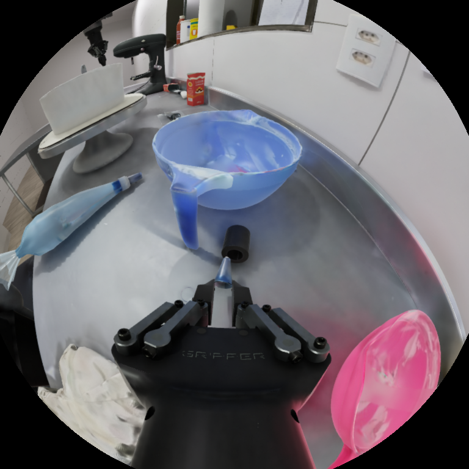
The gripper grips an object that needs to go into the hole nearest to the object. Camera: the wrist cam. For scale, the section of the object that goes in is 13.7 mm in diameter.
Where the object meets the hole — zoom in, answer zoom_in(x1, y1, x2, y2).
zoom_in(170, 220, 270, 320)
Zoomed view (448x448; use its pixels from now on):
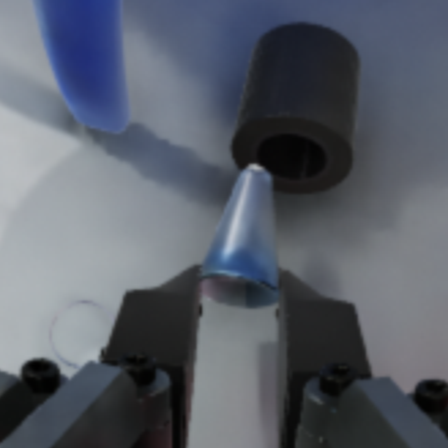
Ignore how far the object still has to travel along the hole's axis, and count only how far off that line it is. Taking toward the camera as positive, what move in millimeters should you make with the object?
-7 mm
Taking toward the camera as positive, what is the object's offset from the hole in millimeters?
7 mm
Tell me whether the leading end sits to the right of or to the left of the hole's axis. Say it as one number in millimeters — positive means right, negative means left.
-7
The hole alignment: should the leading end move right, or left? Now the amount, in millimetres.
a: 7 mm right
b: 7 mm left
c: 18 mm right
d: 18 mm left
a
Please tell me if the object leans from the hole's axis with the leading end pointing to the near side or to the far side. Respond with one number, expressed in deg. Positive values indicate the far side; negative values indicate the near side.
-8
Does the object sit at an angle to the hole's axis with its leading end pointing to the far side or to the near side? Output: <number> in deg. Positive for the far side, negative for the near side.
-8
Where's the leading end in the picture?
(257, 168)
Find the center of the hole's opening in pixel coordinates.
(291, 157)
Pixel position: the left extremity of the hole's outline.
(256, 151)
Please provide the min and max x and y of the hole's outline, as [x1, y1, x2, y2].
[256, 134, 326, 179]
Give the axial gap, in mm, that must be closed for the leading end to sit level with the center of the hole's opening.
11 mm
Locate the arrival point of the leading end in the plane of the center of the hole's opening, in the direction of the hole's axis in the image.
(264, 133)
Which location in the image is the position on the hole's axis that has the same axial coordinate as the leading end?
(286, 191)
